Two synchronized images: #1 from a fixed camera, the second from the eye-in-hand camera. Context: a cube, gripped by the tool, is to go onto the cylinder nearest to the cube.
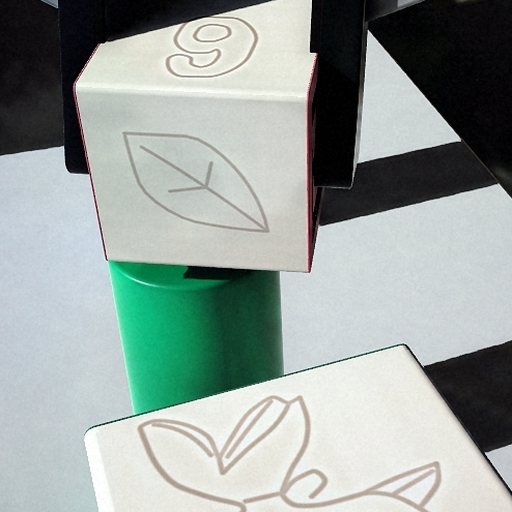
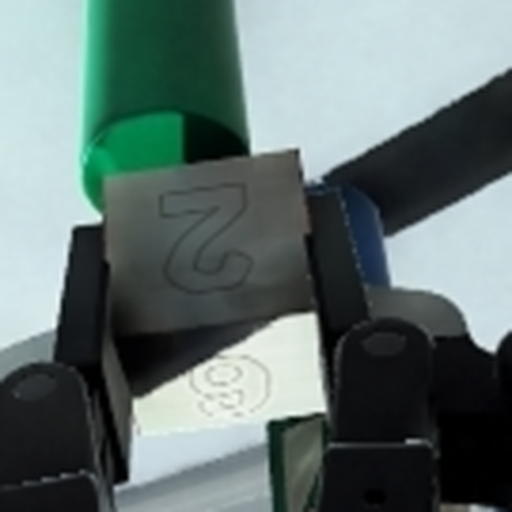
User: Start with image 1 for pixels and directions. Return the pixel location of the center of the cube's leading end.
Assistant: [225, 209]
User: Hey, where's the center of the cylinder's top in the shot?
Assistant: [192, 234]
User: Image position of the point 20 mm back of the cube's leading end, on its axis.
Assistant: [216, 100]
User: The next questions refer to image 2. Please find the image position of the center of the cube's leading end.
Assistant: [210, 217]
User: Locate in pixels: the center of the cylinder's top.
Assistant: [166, 177]
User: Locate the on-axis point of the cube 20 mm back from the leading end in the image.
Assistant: [220, 321]
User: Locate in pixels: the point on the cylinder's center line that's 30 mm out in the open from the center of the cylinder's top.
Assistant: [170, 322]
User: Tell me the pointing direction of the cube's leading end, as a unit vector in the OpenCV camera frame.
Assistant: [-0.01, -0.73, 0.68]
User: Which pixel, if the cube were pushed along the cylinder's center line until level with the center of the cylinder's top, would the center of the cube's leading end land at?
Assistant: [208, 185]
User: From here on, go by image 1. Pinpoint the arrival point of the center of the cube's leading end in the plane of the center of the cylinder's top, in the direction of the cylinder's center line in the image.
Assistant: [228, 247]
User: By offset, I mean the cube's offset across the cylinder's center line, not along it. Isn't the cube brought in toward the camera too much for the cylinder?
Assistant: Yes
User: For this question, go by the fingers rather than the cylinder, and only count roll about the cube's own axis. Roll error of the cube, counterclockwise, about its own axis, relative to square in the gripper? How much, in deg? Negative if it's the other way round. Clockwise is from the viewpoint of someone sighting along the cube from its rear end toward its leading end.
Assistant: 0.4
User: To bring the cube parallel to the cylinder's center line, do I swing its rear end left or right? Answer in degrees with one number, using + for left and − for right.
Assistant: -0.3
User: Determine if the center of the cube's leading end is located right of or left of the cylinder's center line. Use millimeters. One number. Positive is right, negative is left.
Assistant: 5.6
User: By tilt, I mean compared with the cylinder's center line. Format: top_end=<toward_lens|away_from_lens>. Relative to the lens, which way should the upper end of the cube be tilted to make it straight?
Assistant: top_end=away_from_lens
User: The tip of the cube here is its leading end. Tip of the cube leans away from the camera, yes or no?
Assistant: Yes
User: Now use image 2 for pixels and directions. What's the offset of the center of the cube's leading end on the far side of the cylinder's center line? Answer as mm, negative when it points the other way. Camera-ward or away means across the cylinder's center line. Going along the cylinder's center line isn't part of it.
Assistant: 2.3
